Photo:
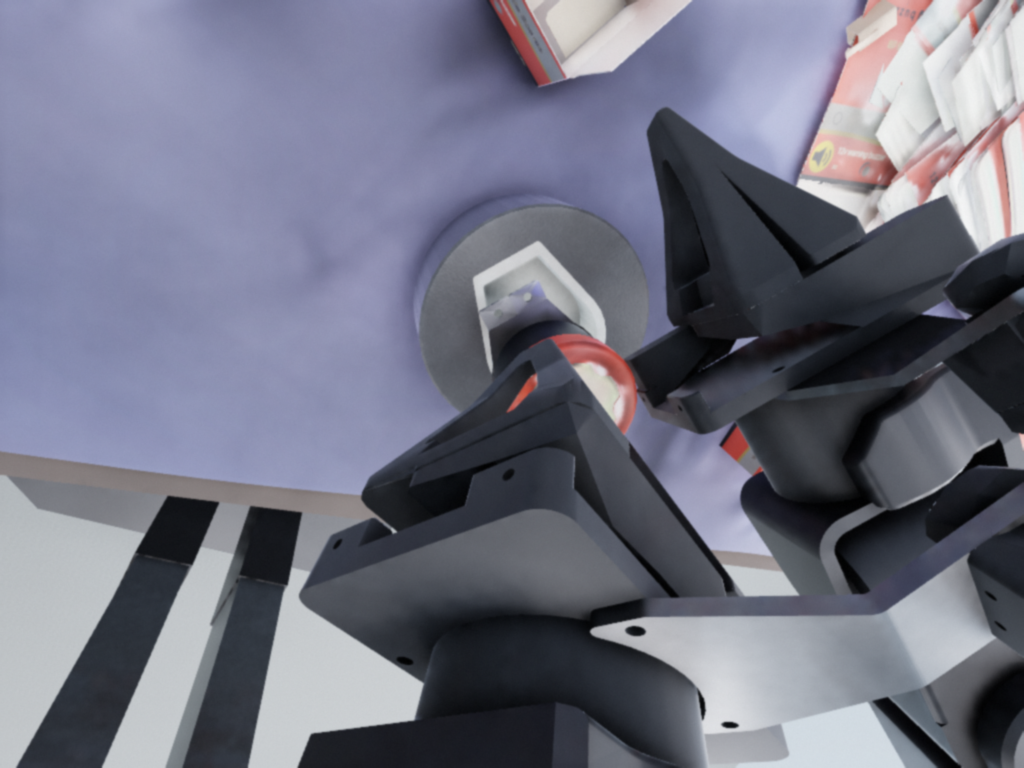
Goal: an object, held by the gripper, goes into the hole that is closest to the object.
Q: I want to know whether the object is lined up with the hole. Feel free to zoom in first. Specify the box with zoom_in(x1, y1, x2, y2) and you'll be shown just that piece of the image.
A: zoom_in(330, 170, 610, 450)
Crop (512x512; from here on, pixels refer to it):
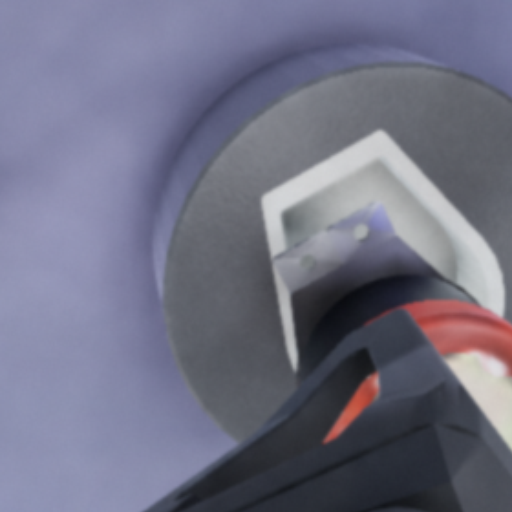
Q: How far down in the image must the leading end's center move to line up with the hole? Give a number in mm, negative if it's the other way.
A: -1.2
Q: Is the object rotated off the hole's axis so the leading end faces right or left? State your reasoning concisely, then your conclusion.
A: Leading end at [385, 346]
10 mm back along its center line: [395, 360]
If it were straight, that would be at [397, 363]
The difference has a component of 2.5 px left
At about 4.13 px/mm, that's 2.5 / 4.13 = 0.6 mm
Its tail end leans asin(0.6 / 10) = 3° that way, so its leading end points right
So: Right
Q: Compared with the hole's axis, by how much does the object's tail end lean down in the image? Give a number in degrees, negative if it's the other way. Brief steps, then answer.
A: Leading end at [385, 346]
10 mm back along its center line: [395, 360]
If it were straight, that would be at [397, 363]
The difference has a component of 3.6 px up in the image
At about 3.86 px/mm, that's 3.6 / 3.86 = 0.9 mm
Its tail end leans asin(0.9 / 10) = 5° that way, so its leading end points down in the image
So: -5
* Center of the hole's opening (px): [384, 293]
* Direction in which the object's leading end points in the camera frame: [-0.18, -0.38, 0.91]
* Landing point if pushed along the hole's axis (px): [352, 300]
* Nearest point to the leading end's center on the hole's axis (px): [421, 337]
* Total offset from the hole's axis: 9.2 mm
